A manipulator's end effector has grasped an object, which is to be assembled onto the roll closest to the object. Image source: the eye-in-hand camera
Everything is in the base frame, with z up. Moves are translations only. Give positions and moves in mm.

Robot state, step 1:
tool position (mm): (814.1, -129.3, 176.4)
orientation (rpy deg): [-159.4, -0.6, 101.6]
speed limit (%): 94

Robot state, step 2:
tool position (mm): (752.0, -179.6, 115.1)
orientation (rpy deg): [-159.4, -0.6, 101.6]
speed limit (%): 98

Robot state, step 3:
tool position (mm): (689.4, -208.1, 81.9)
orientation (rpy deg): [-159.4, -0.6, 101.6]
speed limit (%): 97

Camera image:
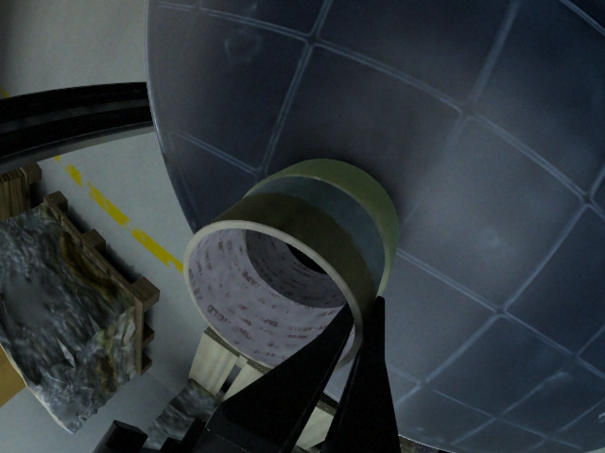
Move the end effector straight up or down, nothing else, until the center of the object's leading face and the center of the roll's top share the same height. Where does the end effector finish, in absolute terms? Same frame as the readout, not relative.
(689.4, -208.1, 76.6)
